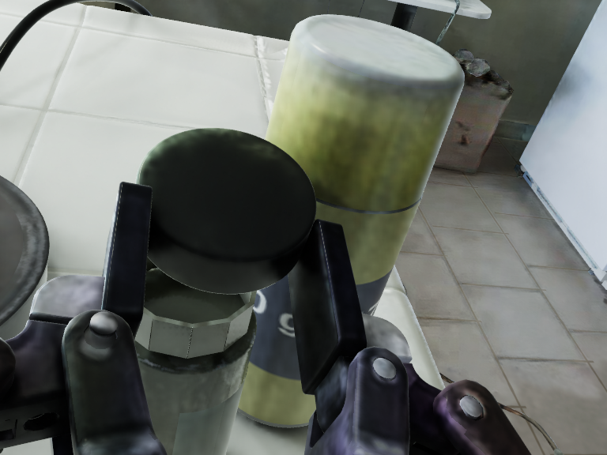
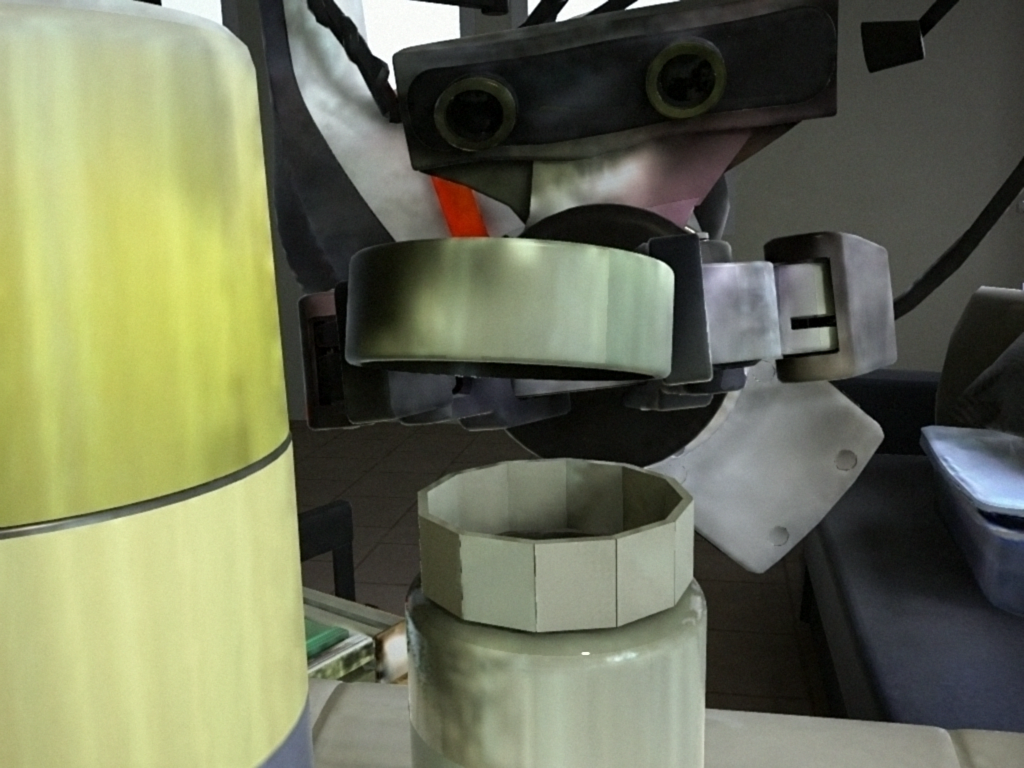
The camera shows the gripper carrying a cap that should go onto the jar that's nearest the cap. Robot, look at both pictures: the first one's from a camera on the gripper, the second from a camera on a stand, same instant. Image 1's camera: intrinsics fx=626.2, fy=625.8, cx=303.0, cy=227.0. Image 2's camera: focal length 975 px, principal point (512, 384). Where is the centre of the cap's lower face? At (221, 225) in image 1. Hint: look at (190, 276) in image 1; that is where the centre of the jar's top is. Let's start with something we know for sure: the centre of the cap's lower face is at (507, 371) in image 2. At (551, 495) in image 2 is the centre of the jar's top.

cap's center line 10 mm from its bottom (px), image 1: (226, 199)
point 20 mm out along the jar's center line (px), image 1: (200, 217)
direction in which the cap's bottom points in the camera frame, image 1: [-0.23, 0.63, 0.74]
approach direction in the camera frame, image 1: [-0.23, 0.80, 0.56]
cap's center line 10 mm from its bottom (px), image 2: (510, 298)
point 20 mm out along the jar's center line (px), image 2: (549, 353)
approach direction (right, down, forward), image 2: [0.02, 0.98, 0.19]
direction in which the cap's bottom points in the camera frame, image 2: [-0.05, 1.00, -0.04]
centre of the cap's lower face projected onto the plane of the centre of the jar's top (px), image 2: (510, 495)
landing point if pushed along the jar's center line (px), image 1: (211, 275)

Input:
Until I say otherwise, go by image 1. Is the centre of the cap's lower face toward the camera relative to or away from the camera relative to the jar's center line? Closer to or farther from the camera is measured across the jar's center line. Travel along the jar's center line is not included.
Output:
away

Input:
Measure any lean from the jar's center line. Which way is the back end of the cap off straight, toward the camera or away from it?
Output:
Toward the camera, by 14°.

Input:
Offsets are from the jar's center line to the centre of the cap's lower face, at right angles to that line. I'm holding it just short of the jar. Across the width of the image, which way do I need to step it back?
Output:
To the left.

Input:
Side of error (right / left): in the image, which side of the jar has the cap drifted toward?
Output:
Right

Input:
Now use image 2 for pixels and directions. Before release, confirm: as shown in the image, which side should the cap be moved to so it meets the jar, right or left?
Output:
Right
